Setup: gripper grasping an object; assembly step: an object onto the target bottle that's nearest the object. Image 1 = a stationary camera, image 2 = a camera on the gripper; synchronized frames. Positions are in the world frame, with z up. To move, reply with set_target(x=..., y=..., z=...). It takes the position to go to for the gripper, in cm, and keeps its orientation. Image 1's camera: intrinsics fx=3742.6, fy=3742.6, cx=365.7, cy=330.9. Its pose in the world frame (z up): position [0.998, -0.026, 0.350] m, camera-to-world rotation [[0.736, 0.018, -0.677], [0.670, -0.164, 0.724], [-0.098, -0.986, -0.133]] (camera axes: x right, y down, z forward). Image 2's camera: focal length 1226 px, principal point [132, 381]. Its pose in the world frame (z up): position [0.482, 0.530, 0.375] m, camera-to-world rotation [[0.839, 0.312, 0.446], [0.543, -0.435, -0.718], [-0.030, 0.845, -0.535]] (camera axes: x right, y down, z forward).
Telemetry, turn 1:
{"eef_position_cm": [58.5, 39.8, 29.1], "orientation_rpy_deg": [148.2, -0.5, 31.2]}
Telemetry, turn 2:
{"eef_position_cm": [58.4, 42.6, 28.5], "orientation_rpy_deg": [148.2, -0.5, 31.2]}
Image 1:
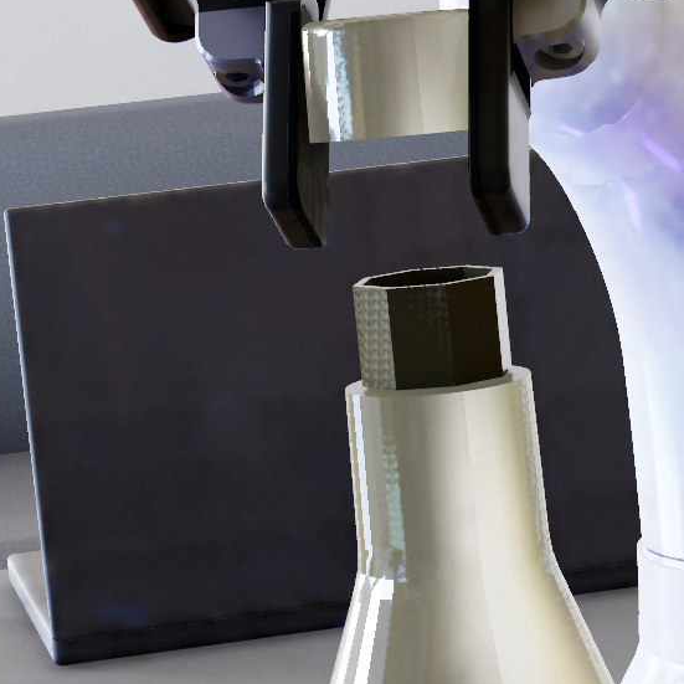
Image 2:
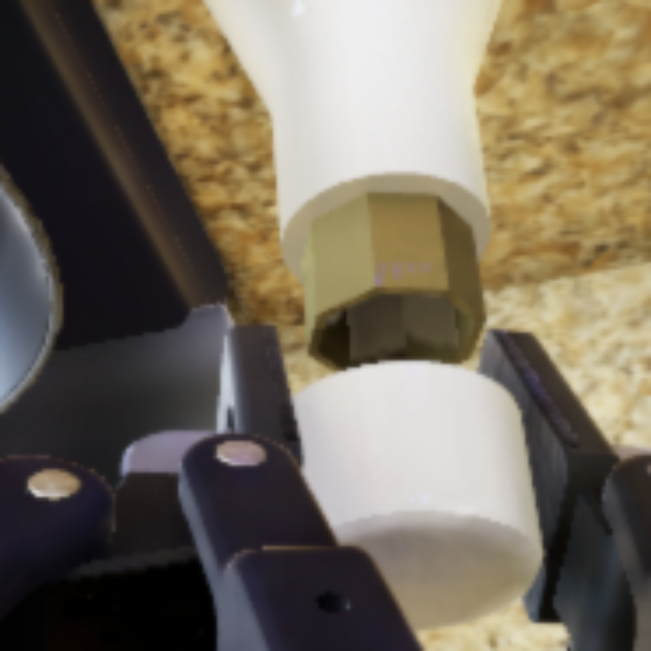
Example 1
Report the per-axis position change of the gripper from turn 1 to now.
[-0.1, 2.8, -0.6]
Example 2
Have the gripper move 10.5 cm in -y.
set_target(x=58.4, y=32.1, z=28.5)
